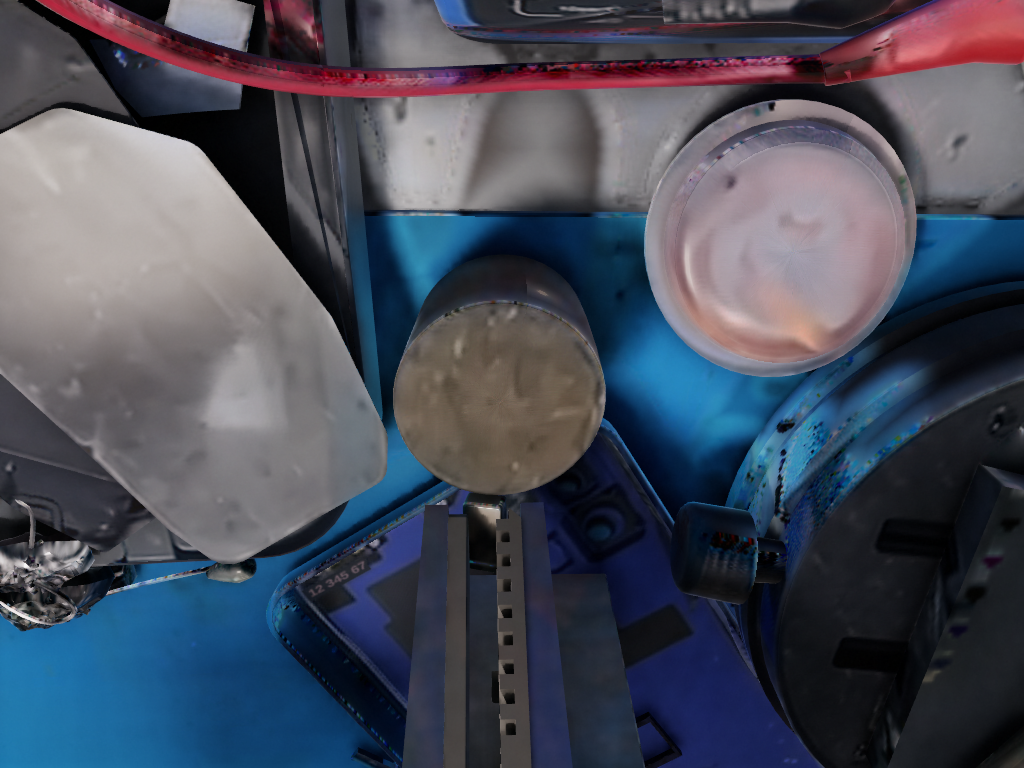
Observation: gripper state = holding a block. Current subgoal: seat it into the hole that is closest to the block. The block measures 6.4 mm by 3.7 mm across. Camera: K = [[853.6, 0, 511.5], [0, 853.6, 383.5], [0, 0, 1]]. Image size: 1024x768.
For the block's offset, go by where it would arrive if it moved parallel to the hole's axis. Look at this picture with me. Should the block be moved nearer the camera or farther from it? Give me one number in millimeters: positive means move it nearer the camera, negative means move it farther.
+1 mm

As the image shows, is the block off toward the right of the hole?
No

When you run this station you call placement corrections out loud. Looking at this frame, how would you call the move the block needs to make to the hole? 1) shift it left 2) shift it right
2

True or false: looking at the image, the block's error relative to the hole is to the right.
False

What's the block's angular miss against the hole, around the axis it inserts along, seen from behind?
13 degrees clockwise

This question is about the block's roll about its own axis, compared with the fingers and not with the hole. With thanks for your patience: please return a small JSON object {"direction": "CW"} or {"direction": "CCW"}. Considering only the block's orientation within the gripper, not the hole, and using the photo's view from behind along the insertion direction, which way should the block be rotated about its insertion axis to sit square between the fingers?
{"direction": "CCW"}

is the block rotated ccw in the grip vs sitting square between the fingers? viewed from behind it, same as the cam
no
